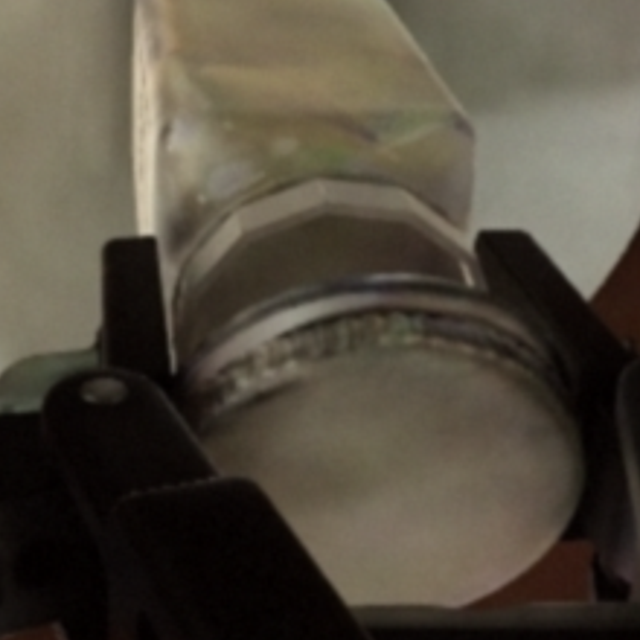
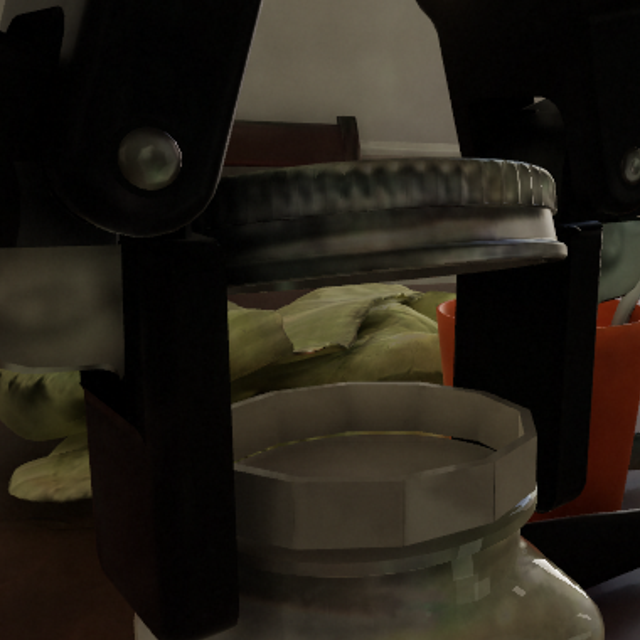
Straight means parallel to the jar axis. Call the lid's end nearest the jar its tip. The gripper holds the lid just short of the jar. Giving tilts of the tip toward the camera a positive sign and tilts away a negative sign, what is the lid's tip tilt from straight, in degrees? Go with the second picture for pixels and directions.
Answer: +9°

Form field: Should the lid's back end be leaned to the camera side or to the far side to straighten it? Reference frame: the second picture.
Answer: The back end should be leaned 9° to the camera side.

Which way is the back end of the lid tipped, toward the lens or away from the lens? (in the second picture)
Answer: Away from the lens

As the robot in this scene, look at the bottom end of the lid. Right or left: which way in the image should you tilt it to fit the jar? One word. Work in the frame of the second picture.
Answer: left
